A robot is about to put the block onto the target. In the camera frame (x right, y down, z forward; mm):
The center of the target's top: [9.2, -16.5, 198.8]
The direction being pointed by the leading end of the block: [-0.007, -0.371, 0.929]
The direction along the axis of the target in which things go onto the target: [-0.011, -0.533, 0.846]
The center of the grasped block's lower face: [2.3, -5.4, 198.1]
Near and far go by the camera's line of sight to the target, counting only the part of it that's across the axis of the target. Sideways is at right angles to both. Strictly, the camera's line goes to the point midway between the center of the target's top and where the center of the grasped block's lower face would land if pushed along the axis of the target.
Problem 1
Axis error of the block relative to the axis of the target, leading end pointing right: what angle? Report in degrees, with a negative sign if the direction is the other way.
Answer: -0.6

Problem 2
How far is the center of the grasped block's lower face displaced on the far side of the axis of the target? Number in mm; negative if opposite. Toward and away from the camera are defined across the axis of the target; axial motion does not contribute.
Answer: 8

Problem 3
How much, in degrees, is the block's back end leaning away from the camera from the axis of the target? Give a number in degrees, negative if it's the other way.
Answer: -10.4

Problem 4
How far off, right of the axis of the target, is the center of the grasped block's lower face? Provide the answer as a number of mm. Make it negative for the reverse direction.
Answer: -8
